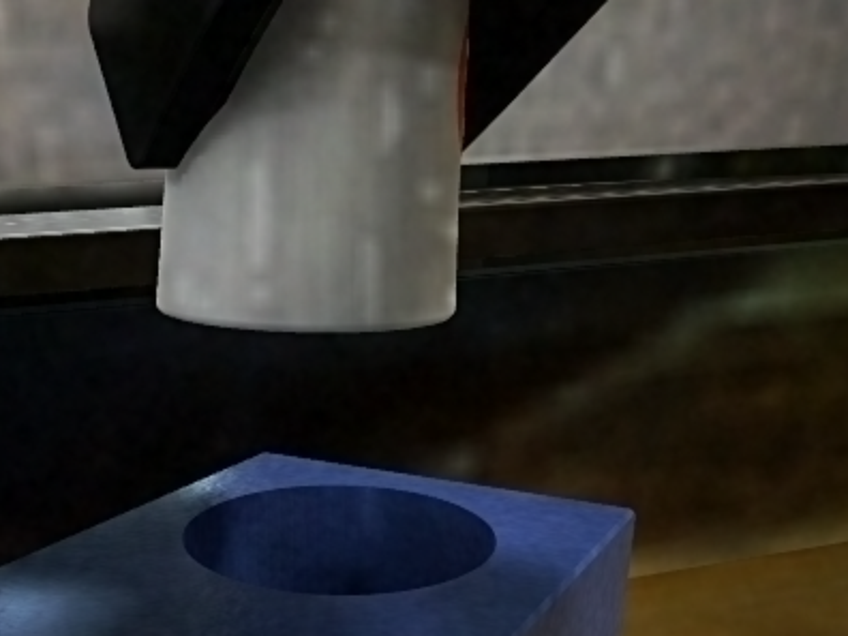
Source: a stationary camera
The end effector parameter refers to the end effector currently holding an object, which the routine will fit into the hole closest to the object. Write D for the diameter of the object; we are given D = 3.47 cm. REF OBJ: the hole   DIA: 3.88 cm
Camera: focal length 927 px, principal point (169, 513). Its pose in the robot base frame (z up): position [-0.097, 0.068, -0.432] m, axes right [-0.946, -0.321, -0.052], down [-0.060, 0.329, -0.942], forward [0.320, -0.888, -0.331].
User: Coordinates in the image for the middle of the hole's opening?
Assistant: (334, 531)
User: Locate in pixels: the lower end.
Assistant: (302, 310)
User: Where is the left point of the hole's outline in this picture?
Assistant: (183, 531)
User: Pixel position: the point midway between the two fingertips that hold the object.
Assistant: (270, 100)
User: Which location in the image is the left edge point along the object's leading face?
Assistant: (158, 307)
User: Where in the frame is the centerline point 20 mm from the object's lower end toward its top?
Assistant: (311, 128)
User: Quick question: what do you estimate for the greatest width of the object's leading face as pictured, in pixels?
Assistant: 296
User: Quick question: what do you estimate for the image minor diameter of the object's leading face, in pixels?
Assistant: 40
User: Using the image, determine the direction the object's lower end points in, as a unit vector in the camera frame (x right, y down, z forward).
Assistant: [0.00, 0.94, 0.34]
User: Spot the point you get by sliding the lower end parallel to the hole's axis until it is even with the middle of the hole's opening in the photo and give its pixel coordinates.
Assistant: (303, 529)
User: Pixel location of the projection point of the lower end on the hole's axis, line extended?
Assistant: (336, 310)
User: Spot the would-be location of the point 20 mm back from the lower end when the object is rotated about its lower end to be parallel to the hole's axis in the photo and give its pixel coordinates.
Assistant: (301, 129)
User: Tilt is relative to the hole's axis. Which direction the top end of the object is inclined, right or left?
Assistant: It is inclined to the right.
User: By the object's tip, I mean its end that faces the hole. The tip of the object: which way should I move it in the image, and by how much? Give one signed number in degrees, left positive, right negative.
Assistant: -3°
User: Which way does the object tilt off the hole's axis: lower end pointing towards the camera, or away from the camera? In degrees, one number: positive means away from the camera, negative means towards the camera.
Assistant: 0
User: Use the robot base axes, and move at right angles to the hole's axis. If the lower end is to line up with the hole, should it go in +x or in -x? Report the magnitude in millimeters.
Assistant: 4 mm -x
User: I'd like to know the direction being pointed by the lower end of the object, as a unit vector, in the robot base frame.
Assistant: [0.06, 0.01, -1.00]
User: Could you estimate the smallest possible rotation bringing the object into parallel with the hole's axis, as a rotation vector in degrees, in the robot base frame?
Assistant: [0, 3, 0]
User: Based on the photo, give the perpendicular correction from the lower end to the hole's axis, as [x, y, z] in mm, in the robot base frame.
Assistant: [-4.1, 0.2, 0.0]
